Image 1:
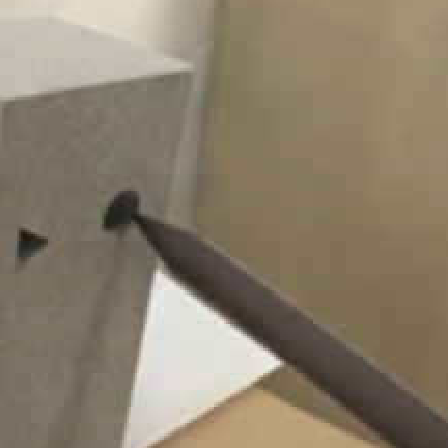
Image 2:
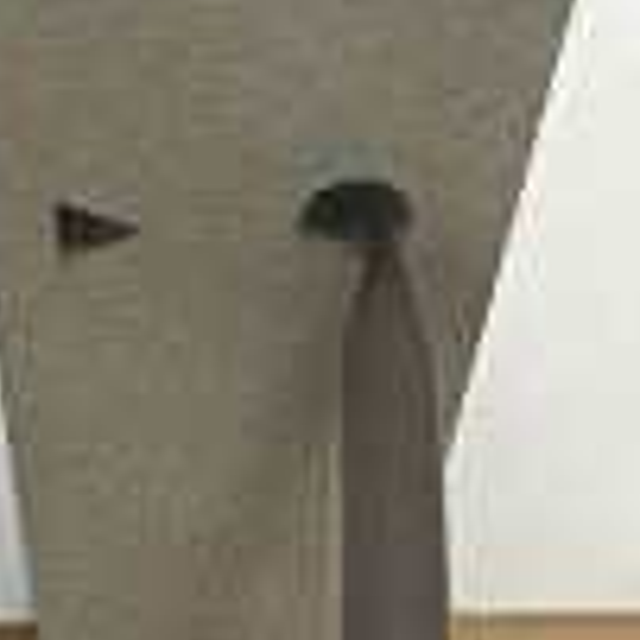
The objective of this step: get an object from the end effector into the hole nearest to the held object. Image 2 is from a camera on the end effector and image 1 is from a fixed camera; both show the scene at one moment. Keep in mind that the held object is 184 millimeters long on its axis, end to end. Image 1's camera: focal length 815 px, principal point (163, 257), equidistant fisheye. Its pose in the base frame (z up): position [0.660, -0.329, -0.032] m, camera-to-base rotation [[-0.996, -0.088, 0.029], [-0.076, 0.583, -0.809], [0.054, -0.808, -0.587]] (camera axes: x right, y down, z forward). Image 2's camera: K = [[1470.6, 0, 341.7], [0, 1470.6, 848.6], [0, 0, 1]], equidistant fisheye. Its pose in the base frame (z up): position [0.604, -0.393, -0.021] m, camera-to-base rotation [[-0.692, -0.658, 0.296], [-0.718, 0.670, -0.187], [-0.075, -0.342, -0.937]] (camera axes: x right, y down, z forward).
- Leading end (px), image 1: (131, 212)
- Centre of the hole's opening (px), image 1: (121, 215)
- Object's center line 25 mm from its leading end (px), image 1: (229, 287)
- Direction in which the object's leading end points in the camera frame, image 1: [-0.66, -0.52, 0.55]
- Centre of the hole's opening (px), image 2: (354, 221)
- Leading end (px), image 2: (383, 223)
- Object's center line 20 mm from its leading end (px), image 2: (388, 418)
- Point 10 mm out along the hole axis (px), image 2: (372, 307)
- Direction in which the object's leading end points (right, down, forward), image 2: [-0.01, -0.96, 0.29]
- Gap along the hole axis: 0.2 mm
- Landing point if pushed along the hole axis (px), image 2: (382, 222)
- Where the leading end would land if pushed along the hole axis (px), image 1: (130, 212)

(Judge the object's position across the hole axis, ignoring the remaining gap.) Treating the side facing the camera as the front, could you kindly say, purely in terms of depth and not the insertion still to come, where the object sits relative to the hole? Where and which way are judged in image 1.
Behind it

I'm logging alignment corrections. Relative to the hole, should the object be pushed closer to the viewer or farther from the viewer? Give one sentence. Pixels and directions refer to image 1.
It should be pushed closer to the viewer.

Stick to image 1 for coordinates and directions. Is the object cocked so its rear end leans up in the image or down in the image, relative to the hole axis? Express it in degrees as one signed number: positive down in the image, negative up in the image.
7.9

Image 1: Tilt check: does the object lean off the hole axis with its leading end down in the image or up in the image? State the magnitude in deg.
7.9° up

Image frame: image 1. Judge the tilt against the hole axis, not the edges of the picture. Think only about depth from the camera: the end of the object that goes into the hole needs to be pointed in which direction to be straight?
Toward the camera

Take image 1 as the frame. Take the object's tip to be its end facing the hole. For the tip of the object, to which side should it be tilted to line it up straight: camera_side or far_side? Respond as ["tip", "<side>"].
["tip", "camera_side"]
